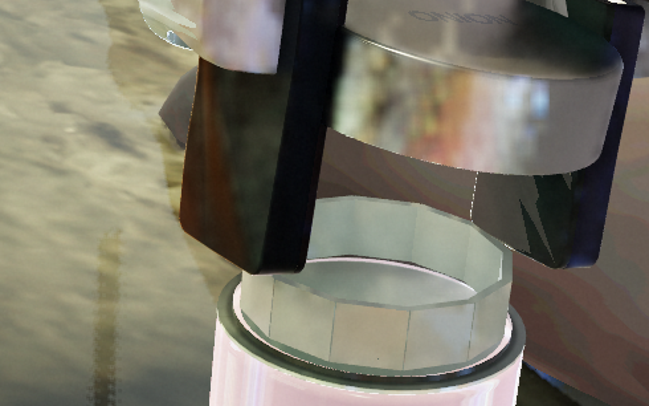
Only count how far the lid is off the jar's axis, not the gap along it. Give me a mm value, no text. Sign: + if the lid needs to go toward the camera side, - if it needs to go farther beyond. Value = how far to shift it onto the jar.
-8.1
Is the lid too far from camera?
No
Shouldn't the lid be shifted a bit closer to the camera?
No
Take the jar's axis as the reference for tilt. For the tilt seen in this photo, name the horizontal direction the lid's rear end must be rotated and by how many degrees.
Left, 5.8°
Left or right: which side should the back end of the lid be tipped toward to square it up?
Left
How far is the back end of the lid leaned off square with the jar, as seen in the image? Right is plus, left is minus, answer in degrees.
5.8°
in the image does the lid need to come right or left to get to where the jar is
left
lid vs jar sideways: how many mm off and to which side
5.4 mm, right
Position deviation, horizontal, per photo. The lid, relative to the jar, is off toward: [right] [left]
Right
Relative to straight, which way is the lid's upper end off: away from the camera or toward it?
Its upper end is off away from the camera.
